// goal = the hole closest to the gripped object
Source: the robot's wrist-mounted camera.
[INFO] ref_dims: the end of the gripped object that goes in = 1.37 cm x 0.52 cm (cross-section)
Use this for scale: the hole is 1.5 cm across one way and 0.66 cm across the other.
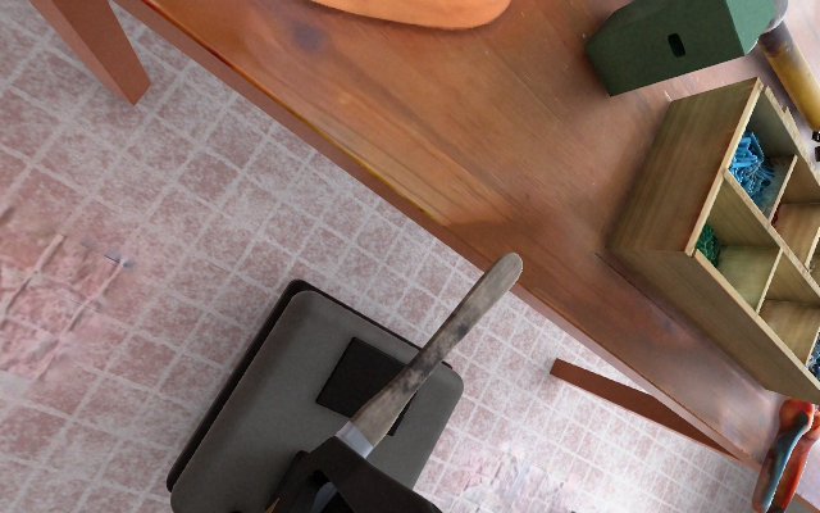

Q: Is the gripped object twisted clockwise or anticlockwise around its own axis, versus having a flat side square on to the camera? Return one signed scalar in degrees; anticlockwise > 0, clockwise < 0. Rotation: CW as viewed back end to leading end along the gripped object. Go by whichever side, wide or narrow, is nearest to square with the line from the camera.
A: -28
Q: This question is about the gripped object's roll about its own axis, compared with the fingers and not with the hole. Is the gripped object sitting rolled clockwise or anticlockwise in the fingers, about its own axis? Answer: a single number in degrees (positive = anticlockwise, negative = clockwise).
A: 4
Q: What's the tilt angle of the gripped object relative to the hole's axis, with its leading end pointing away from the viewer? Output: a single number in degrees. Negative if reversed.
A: 14
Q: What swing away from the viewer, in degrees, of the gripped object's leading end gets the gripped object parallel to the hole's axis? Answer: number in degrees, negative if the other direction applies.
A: -14
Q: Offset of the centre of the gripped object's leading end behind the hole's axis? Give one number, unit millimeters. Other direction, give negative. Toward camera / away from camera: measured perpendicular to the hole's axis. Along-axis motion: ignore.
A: -6
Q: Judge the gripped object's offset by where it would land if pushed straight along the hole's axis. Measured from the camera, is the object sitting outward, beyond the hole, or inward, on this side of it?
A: Inward
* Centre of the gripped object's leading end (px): [517, 257]
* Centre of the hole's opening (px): [676, 45]
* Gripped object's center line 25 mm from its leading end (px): [487, 291]
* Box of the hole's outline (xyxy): [667, 33, 685, 57]
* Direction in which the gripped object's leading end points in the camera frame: [0.66, -0.60, 0.46]
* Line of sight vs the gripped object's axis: 52°
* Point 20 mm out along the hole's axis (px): [660, 65]
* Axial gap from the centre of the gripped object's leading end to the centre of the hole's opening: 174 mm
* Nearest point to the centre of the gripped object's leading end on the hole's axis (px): [507, 256]
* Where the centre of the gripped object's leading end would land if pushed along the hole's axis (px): [689, 39]
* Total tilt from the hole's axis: 14°
